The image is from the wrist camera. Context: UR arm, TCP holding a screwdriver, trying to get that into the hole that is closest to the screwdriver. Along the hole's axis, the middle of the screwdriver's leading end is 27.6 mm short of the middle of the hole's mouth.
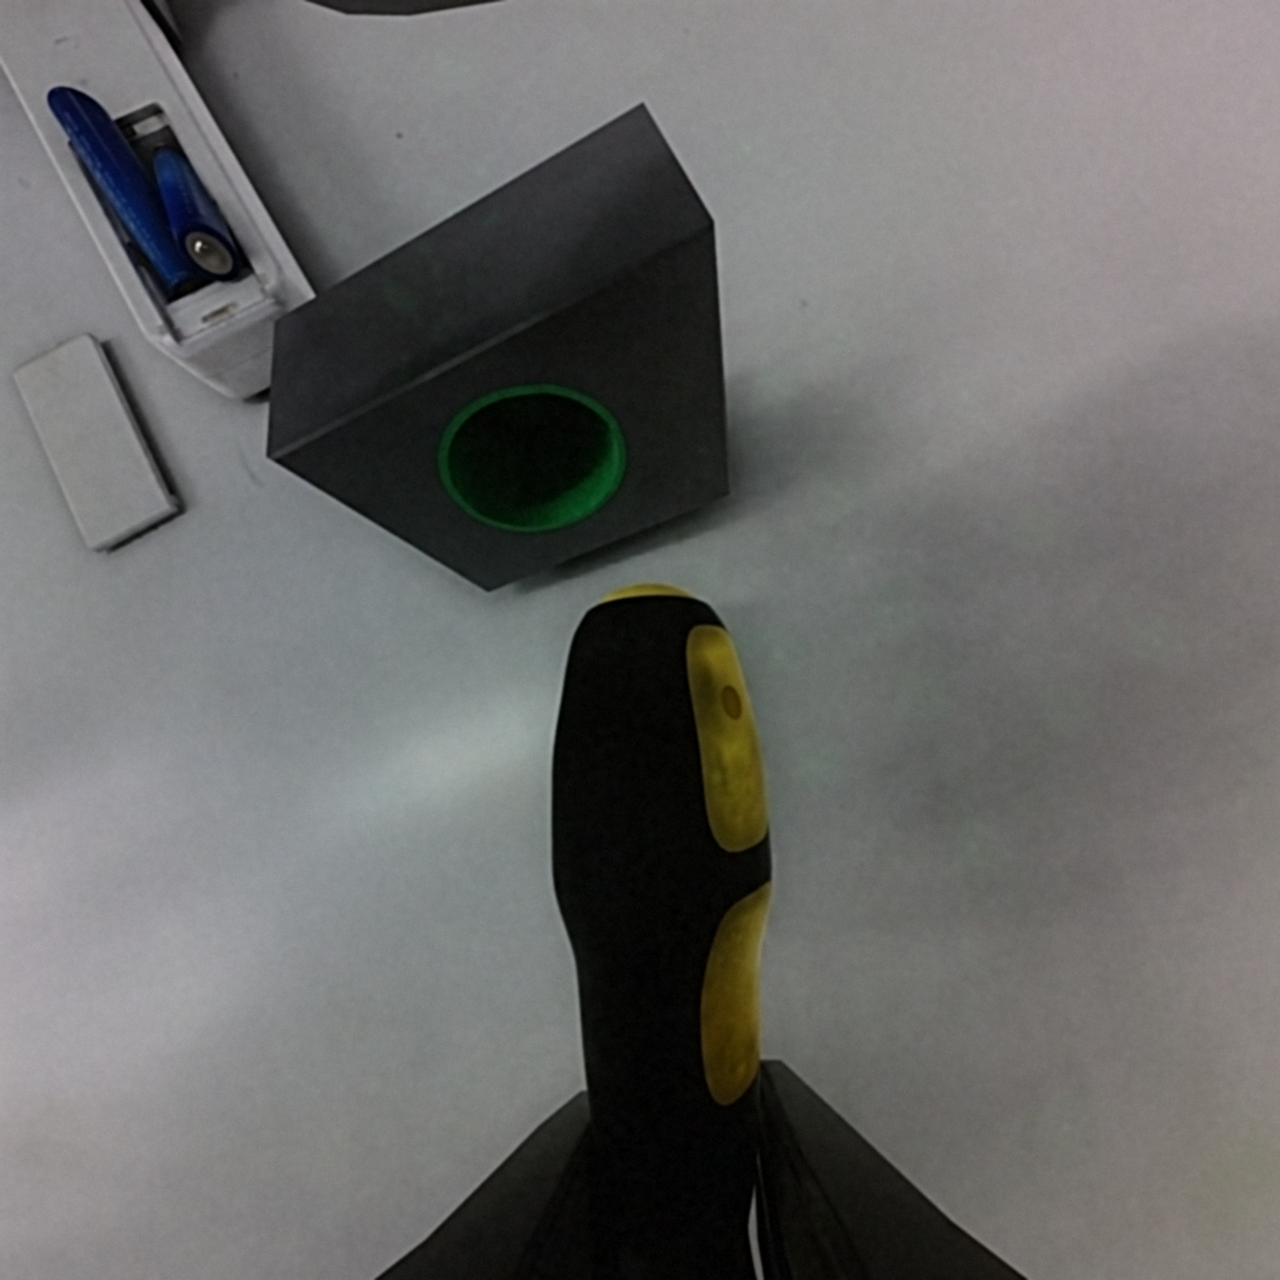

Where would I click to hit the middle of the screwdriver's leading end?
(646, 588)
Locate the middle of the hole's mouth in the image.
(538, 472)
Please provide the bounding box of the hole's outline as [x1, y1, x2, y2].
[447, 394, 618, 527]
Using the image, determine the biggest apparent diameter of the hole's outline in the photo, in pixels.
171 px
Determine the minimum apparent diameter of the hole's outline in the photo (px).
132 px
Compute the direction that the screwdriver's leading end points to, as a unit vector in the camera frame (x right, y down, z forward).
[-0.05, -0.99, 0.15]
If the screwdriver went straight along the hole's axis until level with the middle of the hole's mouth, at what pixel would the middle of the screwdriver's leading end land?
(598, 436)
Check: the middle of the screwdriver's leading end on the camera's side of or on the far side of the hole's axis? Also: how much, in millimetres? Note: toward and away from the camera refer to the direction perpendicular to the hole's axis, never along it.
camera's side, 4 mm
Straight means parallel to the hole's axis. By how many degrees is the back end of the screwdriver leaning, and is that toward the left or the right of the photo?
13°, toward the left.
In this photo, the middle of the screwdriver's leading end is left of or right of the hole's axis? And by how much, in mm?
right, 11 mm
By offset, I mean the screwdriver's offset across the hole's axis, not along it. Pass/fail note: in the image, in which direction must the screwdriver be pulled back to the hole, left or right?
Left
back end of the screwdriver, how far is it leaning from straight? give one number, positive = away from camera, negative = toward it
+11°
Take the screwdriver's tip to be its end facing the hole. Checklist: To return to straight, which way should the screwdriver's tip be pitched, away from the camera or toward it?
The tip should be pitched 11° away from the camera.
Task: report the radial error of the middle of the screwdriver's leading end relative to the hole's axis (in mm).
12 mm
